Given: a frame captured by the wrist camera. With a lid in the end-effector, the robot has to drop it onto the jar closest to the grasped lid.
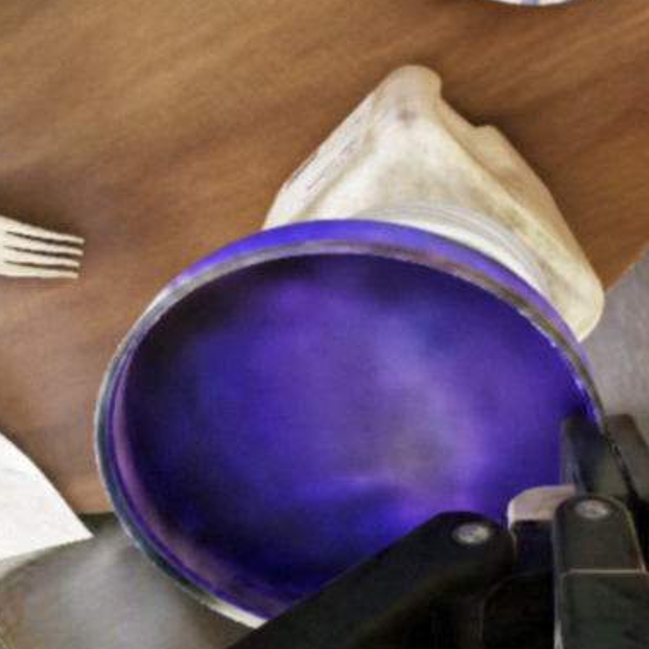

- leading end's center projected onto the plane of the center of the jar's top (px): [370, 294]

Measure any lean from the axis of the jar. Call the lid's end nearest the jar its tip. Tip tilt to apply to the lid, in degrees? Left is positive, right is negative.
+4.2°

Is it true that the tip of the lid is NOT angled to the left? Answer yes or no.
yes
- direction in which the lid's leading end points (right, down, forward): [0.05, -0.58, 0.82]

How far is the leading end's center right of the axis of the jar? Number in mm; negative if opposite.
-14.1

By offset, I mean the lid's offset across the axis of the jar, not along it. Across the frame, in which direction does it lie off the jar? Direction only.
left
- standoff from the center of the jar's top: 77.5 mm

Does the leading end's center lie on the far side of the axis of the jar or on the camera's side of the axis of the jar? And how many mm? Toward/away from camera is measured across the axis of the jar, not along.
20.6 mm to the camera's side

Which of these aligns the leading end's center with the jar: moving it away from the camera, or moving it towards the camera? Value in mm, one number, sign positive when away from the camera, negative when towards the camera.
20.6
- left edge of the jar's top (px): [276, 355]
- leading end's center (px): [358, 441]
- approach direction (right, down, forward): [-0.03, -0.51, 0.86]
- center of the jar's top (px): [416, 358]

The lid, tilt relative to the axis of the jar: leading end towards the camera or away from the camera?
towards
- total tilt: 6.5°
